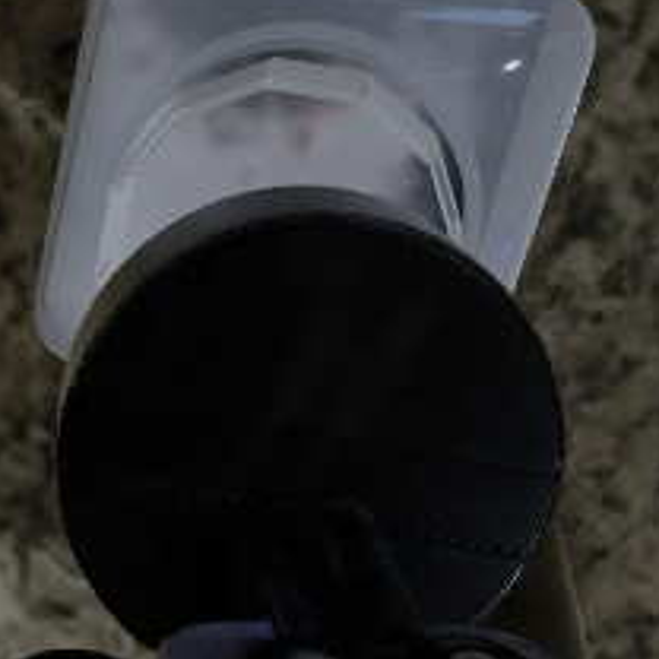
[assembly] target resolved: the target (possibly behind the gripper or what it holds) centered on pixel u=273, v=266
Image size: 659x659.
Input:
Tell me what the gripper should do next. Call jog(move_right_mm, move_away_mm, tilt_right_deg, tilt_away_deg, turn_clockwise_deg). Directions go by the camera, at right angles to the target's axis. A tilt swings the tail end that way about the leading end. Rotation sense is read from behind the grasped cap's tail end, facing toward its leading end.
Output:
jog(-5.3, -9.8, -9, 5, 0)
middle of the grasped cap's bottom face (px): (285, 416)
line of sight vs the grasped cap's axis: 18°
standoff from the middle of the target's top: 28.8 mm
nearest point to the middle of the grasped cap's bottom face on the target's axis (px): (256, 332)
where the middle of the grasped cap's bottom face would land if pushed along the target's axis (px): (297, 341)
